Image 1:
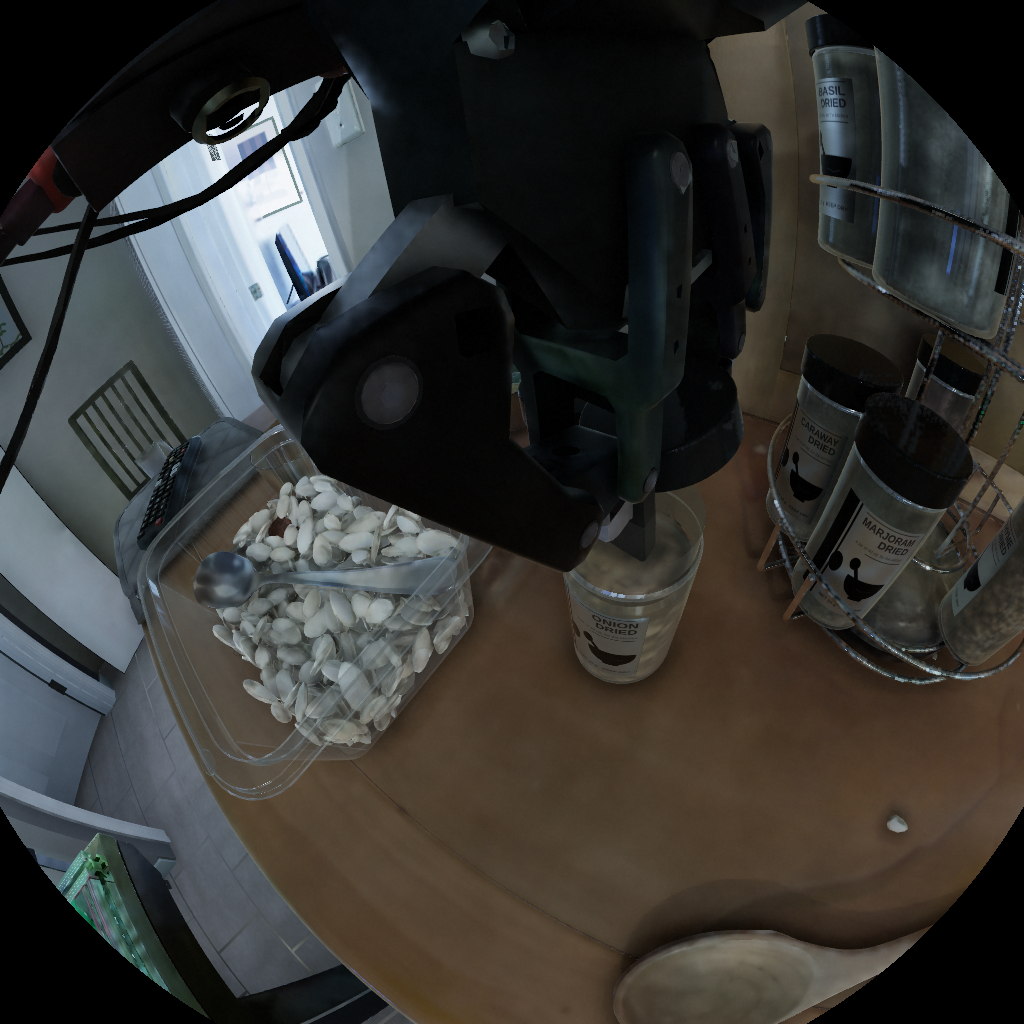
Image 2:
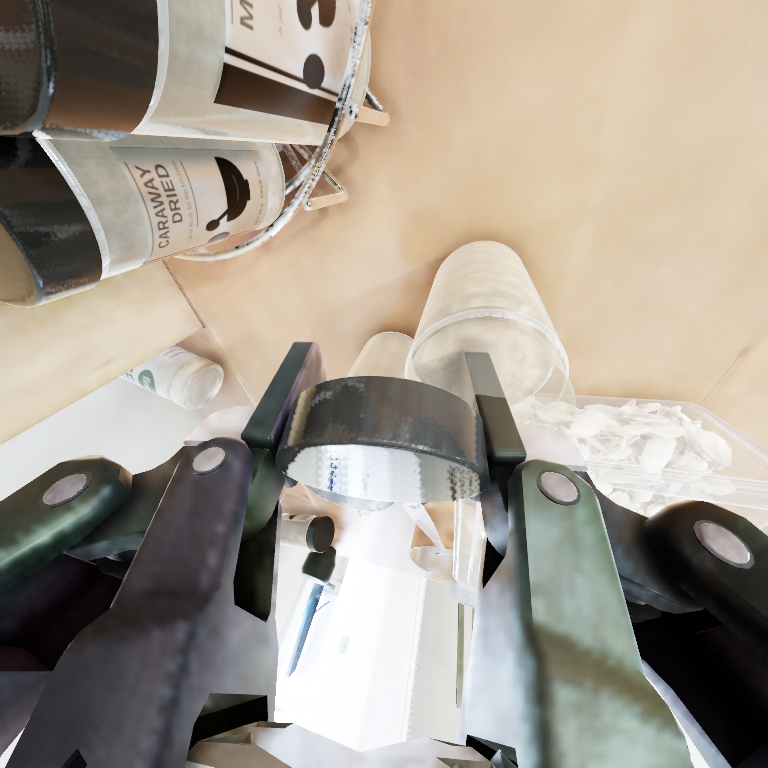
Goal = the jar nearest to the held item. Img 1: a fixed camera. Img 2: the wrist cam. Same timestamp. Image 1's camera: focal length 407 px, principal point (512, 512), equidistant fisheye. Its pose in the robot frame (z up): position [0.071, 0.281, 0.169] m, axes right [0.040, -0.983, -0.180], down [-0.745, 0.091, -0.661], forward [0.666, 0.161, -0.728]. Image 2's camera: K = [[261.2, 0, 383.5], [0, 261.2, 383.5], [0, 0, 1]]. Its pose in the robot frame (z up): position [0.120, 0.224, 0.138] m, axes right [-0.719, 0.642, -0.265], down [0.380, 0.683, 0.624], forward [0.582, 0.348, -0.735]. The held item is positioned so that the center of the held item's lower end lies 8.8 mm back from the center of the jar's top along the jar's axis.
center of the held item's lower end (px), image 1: (666, 435)
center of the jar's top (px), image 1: (633, 506)
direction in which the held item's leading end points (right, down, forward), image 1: [0.47, 0.64, 0.60]
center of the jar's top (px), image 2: (479, 413)
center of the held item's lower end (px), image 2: (385, 429)
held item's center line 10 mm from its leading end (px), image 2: (381, 470)
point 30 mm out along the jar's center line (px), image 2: (480, 546)
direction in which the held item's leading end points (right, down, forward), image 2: [0.10, -0.83, 0.56]
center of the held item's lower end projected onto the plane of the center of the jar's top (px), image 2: (394, 404)
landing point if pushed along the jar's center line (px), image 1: (664, 458)
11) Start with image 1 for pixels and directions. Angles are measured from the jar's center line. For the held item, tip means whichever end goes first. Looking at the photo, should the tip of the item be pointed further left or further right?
It should be pointed further left.
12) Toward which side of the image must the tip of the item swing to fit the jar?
Left
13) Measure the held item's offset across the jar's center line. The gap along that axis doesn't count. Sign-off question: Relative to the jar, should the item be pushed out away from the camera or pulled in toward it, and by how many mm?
In toward the camera, 20.1 mm
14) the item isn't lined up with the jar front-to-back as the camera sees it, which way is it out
back, away from the camera
